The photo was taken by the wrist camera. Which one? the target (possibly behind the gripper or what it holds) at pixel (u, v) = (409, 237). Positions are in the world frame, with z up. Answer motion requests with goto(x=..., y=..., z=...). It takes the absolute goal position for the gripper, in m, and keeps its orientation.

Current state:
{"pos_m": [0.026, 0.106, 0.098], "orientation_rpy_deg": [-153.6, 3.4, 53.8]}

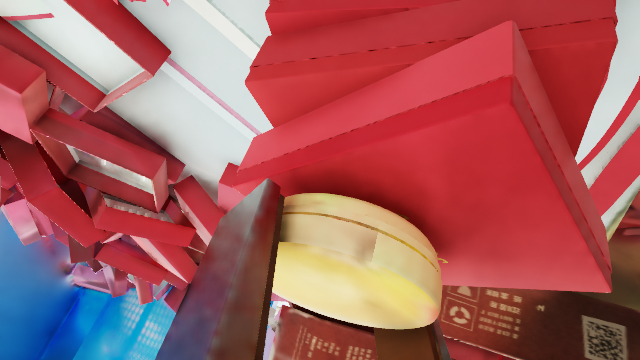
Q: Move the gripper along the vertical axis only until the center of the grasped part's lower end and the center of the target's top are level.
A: goto(x=0.026, y=0.106, z=0.091)
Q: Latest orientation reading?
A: [-153.6, 3.4, 53.8]
